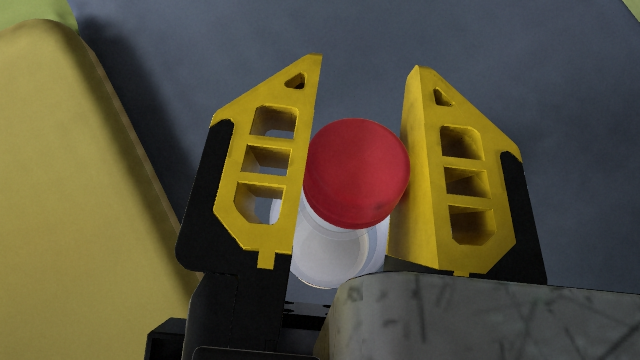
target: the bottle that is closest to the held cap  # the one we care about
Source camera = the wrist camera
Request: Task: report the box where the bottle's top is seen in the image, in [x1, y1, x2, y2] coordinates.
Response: [302, 146, 386, 228]
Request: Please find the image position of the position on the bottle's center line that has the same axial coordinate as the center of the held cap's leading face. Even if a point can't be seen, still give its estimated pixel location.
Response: [345, 182]
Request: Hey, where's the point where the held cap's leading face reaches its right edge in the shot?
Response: [398, 186]
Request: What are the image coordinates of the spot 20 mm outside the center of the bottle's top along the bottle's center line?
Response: [349, 171]
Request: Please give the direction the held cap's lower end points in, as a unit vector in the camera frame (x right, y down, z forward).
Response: [-0.10, 0.48, 0.87]
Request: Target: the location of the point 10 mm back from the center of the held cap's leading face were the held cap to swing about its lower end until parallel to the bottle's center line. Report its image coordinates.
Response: [353, 177]
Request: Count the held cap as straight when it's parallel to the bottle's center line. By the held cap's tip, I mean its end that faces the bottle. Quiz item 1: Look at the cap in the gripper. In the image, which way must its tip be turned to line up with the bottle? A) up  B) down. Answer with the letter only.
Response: A
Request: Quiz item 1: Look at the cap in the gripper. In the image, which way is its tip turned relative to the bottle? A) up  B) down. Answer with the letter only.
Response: B
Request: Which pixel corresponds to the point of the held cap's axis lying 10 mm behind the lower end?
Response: [355, 169]
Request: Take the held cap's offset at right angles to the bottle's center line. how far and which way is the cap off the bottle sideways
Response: 2 mm right
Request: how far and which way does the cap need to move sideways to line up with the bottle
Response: 2 mm left
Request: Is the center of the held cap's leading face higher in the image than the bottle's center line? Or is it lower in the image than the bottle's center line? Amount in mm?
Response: 1 mm lower
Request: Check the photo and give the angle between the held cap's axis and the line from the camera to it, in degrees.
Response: 29
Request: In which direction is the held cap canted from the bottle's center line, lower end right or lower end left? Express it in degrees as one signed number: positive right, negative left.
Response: -5
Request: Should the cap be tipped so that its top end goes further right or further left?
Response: left
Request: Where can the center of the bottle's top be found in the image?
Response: [344, 186]
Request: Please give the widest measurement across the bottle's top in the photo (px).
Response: 85
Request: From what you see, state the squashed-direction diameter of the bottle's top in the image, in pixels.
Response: 81
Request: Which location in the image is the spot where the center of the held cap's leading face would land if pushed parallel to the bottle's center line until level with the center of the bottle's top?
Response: [349, 188]
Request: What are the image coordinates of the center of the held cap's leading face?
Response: [350, 184]
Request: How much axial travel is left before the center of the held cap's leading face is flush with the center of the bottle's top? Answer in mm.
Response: Hard to tell when looking along the axis: about 0 to 8 mm. A look from the side would settle it.
